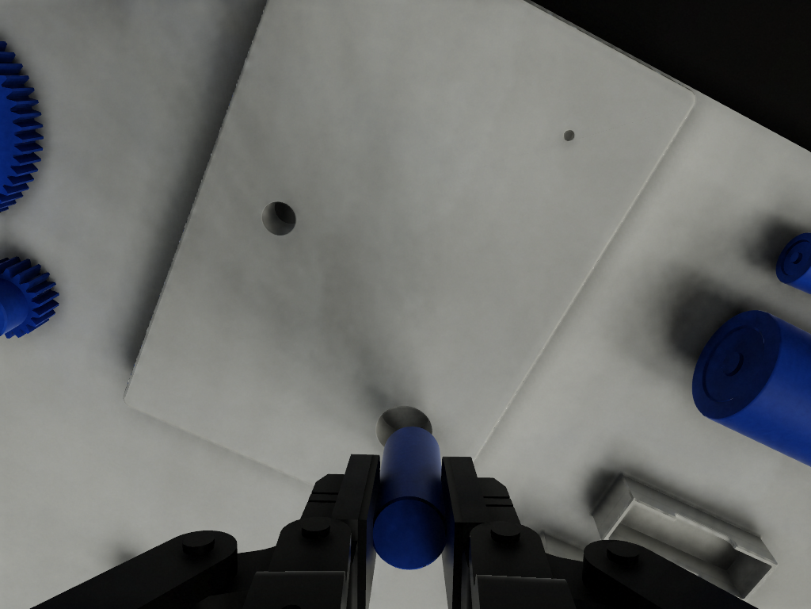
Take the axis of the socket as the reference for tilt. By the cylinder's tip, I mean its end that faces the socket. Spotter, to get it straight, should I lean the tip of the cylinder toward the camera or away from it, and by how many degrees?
Toward the camera, 14°
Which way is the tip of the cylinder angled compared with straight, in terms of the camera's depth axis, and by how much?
Away from the camera, 14°
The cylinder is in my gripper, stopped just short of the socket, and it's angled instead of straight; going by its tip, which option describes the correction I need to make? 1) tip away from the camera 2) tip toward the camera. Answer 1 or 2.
2
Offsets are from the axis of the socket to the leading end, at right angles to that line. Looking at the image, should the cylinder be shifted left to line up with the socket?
Yes
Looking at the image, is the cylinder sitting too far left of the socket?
No
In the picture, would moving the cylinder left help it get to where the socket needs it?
Yes
